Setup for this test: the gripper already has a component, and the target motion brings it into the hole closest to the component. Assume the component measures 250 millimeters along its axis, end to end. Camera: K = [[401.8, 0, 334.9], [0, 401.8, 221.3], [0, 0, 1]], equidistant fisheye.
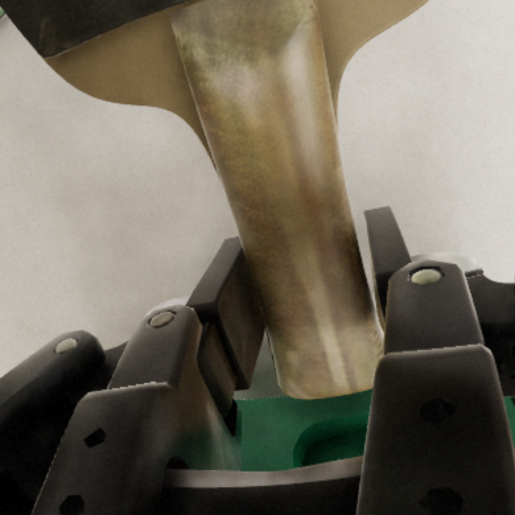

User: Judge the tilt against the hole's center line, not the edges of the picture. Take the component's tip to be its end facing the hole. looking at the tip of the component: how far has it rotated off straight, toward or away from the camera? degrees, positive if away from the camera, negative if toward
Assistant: -9°
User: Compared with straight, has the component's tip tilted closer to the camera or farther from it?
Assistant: Closer to the camera.
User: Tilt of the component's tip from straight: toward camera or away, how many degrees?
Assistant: Toward, 9°
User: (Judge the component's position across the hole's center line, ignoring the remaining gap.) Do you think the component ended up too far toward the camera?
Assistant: No
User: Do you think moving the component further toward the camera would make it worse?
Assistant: No
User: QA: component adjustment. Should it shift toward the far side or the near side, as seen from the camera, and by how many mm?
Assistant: Near side, 20 mm
